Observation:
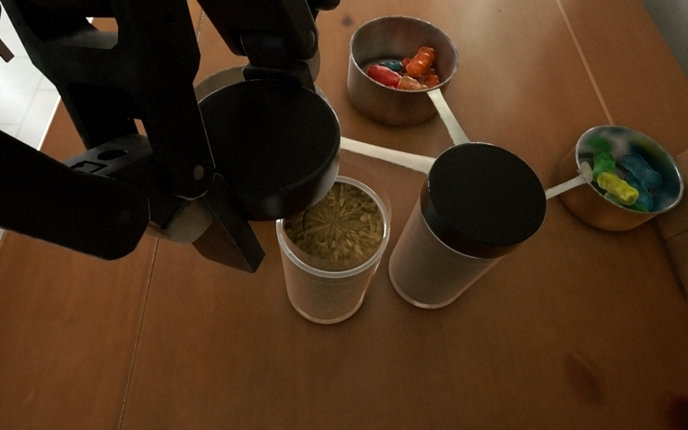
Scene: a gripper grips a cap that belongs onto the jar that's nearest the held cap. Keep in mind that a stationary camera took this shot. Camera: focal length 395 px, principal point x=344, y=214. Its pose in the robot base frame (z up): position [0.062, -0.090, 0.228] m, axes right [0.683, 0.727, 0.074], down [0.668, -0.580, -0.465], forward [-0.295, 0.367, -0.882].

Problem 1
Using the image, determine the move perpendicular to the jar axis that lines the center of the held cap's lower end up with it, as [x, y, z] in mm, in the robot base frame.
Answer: [18.4, 13.4, 0.0]
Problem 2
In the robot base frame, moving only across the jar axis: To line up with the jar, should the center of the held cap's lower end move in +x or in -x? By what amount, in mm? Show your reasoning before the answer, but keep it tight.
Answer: Move right ≈ 22.0 mm, along [0.63, 0.78, 0.00]
Move away from the camera ≈ -5.8 mm, along [-0.78, 0.63, 0.00]
x: 22.0 × 0.63 + -5.8 × -0.78 = 18.4 mm
Final answer: +x, 18.4 mm
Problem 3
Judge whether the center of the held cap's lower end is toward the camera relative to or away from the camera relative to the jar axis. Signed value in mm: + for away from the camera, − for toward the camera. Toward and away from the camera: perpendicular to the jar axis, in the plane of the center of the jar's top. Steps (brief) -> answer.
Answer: Lower end at x=266, y=159, jar at x=334, y=221
Gap along the axis ≈ 31.9 mm
Pushed straight on, it lands at x=274, y=209
Its miss has a component of 13.8 px away from the camera
Scale that way ≈ 2.35 px/mm
Offset = 13.8 / 2.35 = 5.9 mm
Final answer: 5.9
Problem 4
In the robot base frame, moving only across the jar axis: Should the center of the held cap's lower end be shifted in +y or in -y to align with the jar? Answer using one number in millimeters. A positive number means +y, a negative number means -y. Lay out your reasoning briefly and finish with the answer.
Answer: Move right ≈ 22.0 mm, along [0.63, 0.78, 0.00]
Move away from the camera ≈ -5.8 mm, along [-0.78, 0.63, 0.00]
y: 22.0 × 0.78 + -5.8 × 0.63 = 13.5 mm
Final answer: 13.5
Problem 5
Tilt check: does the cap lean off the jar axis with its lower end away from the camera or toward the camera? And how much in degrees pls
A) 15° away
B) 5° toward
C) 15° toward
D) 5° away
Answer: B
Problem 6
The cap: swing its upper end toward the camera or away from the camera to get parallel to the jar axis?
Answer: Toward
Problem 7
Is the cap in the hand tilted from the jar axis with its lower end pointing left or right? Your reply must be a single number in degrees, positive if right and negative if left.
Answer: 1
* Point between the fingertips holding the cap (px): x=273, y=203
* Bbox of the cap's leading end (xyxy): [190, 108, 339, 221]
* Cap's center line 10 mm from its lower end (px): x=262, y=136
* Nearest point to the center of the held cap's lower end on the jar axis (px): x=339, y=174
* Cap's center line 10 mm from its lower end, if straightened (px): x=263, y=138
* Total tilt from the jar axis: 5°
